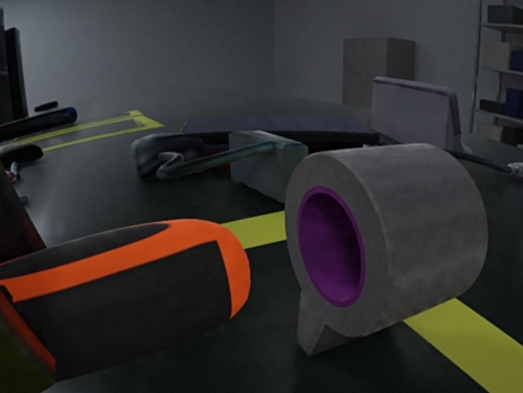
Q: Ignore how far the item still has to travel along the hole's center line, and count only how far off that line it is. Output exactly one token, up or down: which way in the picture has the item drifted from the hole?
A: up
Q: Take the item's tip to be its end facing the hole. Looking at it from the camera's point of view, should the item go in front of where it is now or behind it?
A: behind
